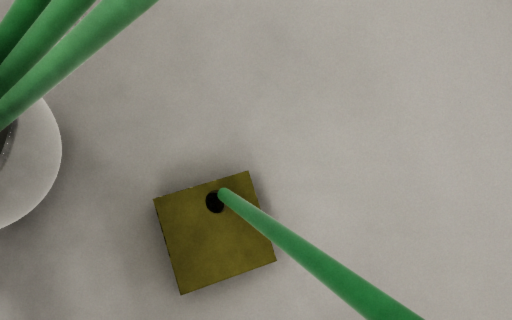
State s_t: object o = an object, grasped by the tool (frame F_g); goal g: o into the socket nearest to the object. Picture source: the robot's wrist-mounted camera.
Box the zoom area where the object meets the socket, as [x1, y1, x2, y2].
[180, 150, 280, 250]
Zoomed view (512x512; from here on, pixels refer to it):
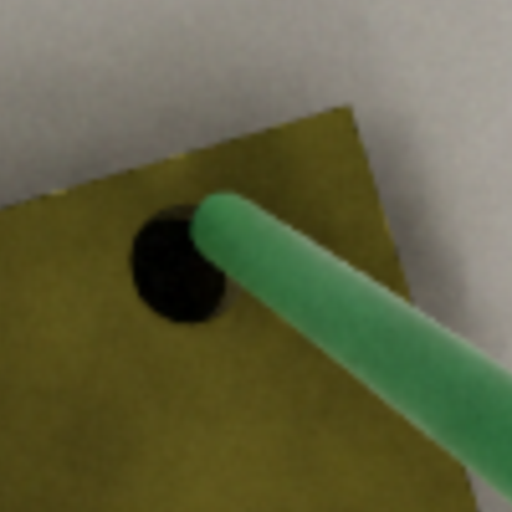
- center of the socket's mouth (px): (188, 263)
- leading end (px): (225, 228)
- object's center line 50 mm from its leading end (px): (369, 336)
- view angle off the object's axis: 18.2°
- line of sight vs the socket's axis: 6.7°
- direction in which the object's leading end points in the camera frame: [-0.33, -0.11, 0.94]
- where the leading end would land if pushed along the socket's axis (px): (221, 230)
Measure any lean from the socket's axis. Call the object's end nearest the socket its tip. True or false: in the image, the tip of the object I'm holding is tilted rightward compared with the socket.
False
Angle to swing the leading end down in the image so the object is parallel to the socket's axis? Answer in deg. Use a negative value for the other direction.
+15.2
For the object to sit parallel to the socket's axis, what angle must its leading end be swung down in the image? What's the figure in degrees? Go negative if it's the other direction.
+15.2
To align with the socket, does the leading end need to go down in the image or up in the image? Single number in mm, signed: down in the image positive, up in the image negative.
+3.8
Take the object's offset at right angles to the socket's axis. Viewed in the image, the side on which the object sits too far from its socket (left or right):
Right
